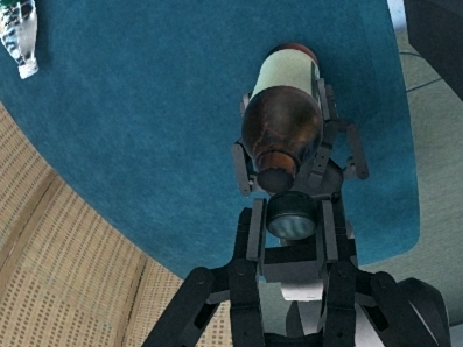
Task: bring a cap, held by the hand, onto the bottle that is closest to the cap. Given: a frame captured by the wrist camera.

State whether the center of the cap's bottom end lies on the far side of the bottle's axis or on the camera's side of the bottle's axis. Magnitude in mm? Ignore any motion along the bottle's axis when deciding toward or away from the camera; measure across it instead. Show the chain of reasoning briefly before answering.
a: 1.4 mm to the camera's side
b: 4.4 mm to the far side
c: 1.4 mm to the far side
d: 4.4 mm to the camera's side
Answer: Leading end at [291, 205], bottle at [275, 180]
Gap along the axis ≈ 23.5 mm
Pushed straight on, it lands at [293, 177]
Its miss has a component of 4.8 px towards the camera
Scale that way ≈ 1.08 px/mm
Offset = 4.8 / 1.08 = 4.4 mm
Answer: d

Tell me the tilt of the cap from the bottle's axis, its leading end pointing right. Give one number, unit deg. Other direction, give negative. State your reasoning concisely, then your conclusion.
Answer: Leading end at [291, 205]
10 mm back along its center line: [291, 219]
If it were straight, that would be at [291, 219]
The difference has a component of 0.4 px right
At about 1.78 px/mm, that's 0.4 / 1.78 = 0.2 mm
Its back end leans asin(0.2 / 10) = 1° that way, so its leading end points left
Answer: -1

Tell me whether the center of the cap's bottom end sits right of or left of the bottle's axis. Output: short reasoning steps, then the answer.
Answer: Leading end at [291, 205], bottle at [275, 180]
Gap along the axis ≈ 23.5 mm
Pushed straight on, it lands at [293, 177]
Its miss has a component of 17.4 px right
Scale that way ≈ 1.54 px/mm
Offset = 17.4 / 1.54 = 11.3 mm
Answer: Right

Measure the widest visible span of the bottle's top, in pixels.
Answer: 38 px

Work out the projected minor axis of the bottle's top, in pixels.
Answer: 27 px

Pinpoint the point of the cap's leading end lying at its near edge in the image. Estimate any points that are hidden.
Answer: [293, 190]

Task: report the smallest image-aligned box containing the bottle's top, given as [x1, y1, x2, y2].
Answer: [256, 166, 294, 193]

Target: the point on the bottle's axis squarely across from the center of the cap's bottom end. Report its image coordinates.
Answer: [272, 208]
